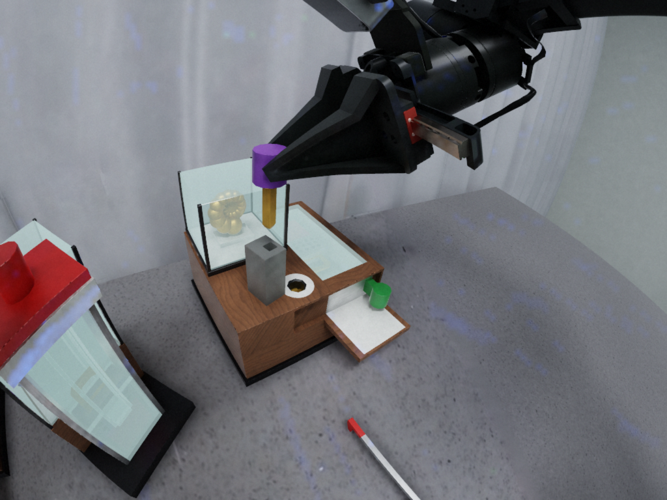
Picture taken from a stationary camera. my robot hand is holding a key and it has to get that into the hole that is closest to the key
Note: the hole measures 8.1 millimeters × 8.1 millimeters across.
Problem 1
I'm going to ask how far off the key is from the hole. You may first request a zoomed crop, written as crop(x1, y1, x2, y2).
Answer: crop(210, 180, 310, 280)
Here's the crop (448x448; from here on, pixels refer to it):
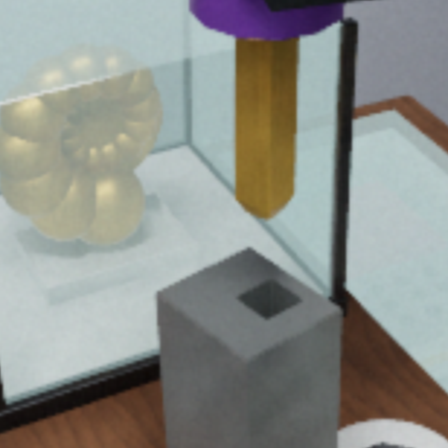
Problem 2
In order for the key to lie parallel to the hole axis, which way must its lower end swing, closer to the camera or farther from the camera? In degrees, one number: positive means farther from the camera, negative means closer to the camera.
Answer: 0
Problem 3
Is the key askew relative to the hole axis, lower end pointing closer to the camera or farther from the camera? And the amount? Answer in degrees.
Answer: 0 degrees
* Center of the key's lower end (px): (264, 211)
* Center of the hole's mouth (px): (269, 299)
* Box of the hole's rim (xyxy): [234, 278, 303, 320]
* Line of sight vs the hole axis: 53 degrees
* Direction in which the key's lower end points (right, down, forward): [-0.12, 0.79, 0.59]
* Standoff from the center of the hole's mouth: 17.0 mm
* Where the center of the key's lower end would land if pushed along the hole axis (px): (264, 298)
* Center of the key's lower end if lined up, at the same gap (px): (269, 212)
